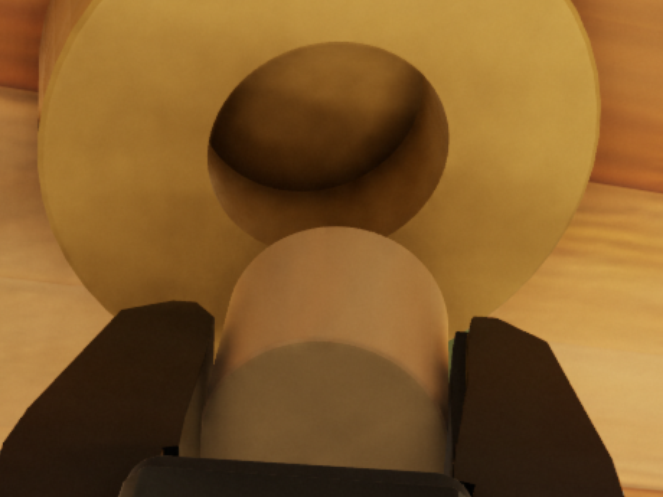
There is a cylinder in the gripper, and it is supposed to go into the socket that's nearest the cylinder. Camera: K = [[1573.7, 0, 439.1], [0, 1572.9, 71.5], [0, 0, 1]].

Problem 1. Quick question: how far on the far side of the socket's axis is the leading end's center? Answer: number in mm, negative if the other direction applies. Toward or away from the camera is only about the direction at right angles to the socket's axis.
16.1

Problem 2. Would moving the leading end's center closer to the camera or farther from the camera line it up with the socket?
closer

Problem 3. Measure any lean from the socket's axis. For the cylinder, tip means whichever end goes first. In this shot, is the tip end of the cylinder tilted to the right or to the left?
It's tilted to the right.

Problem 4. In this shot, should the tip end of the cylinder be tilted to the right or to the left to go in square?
It should be tilted to the left.

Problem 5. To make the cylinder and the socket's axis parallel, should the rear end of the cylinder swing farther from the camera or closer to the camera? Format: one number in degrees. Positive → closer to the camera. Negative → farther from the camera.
-9

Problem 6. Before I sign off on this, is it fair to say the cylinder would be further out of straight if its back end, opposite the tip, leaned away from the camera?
No
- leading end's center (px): [338, 323]
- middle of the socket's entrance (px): [330, 151]
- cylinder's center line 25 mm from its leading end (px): [325, 429]
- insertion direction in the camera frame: [-0.22, -0.44, 0.87]
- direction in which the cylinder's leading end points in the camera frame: [0.00, -0.35, 0.94]
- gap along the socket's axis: 16.2 mm
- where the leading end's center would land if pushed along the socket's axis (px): [319, 256]
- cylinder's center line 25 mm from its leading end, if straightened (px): [371, 446]
